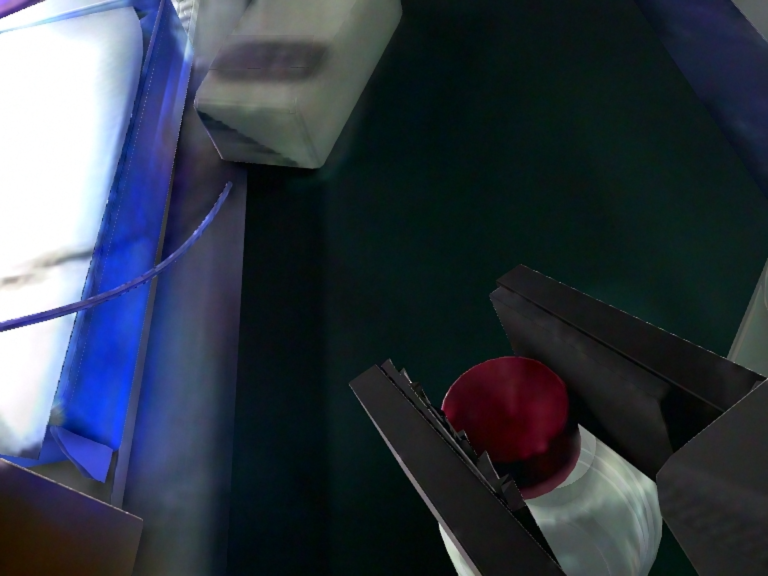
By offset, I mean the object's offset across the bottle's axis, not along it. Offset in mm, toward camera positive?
5.4 mm
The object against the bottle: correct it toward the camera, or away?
away
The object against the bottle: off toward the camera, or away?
toward the camera
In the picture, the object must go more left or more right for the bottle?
More right
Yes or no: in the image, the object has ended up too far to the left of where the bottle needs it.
Yes
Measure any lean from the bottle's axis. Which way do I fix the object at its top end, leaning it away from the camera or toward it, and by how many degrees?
Toward the camera, 9.5°
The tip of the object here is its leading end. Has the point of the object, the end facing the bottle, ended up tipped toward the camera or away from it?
Toward the camera
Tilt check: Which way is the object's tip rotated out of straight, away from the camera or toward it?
The tip is rotated 9.5° toward the camera.
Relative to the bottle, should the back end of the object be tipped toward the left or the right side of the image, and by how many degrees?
Toward the right side, 8.0 degrees
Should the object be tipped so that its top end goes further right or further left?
right
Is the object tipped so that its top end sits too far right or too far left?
left
